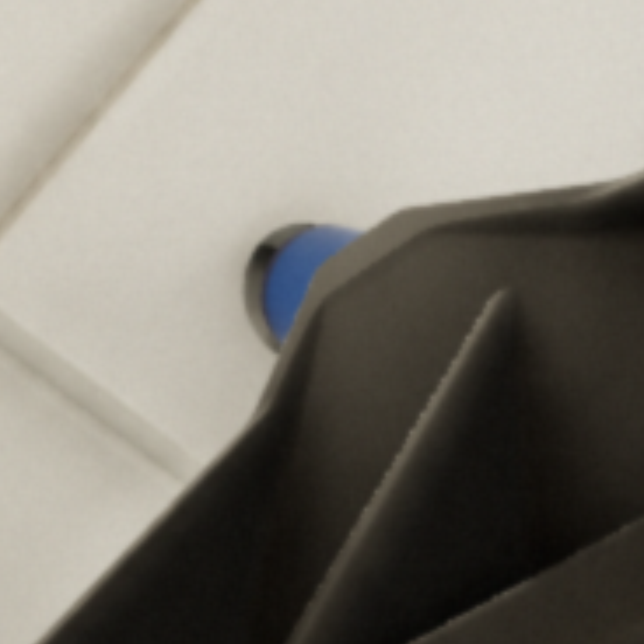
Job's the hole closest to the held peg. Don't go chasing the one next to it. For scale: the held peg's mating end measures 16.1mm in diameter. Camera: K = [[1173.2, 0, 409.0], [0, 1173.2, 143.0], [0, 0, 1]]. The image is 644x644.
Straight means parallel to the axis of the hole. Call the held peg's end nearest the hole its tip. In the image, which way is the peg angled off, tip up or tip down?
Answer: Tip up

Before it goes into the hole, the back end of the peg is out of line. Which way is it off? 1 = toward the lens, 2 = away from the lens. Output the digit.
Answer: 1
